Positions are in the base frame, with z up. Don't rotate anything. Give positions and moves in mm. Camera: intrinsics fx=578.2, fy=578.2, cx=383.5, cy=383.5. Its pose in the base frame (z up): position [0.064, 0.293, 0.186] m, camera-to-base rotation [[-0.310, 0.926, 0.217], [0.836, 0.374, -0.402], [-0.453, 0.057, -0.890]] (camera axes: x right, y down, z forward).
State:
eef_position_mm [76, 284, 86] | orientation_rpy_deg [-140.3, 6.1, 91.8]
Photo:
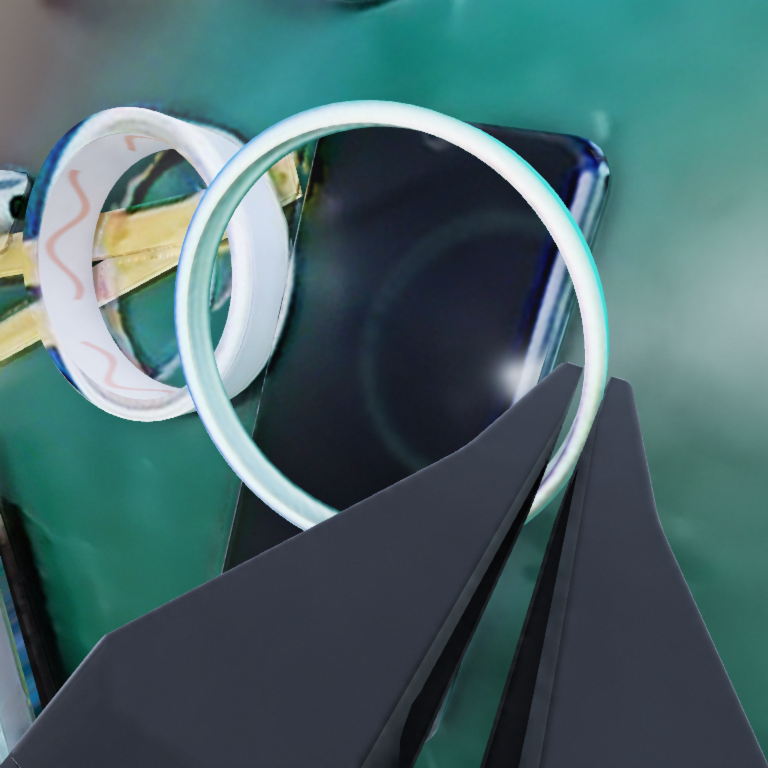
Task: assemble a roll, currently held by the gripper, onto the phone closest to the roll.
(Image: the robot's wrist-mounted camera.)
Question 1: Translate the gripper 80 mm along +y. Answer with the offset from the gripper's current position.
[0, 80, 0]

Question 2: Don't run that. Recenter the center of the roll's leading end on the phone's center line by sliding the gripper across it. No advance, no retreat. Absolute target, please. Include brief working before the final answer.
Now at [76, 284, 86]
Move by [27, -10, 0]
x: 76 + 27 = 103
y: 284 - 10 = 274
z: 86 + 0 = 86
Final answer: [103, 274, 86]
